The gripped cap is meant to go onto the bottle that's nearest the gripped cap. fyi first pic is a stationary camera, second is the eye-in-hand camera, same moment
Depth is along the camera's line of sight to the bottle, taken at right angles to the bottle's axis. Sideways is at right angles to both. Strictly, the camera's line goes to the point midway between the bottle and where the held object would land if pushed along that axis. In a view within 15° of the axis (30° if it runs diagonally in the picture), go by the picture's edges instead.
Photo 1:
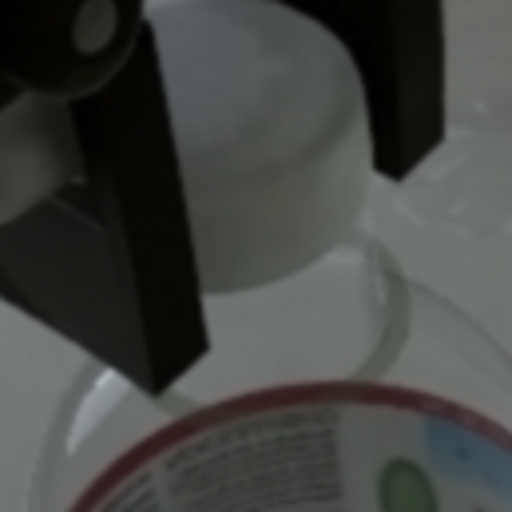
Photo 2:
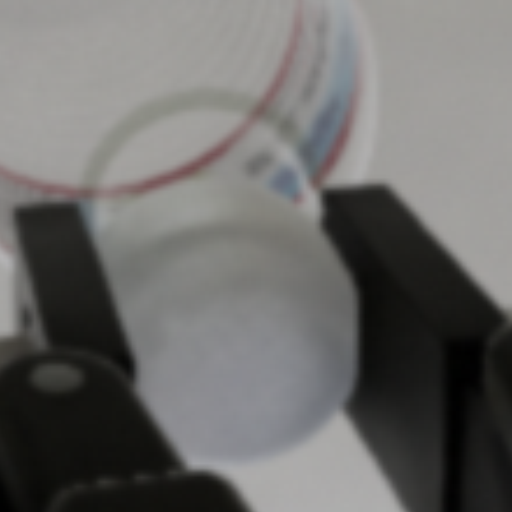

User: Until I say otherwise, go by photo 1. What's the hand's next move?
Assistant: Move the gripped cap 1.7 mm right and 5.4 mm towards the camera. Then guide it straight on.
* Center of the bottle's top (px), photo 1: (247, 237)
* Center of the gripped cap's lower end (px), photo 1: (217, 182)
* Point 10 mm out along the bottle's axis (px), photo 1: (231, 155)
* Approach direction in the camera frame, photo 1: [0.07, 0.68, 0.73]
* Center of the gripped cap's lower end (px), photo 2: (205, 301)
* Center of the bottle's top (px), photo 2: (221, 246)
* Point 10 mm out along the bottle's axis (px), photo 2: (244, 289)
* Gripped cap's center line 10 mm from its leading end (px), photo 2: (226, 344)
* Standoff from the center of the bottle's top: 2.2 mm
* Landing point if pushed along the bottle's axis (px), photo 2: (201, 292)
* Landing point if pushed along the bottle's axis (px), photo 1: (220, 200)
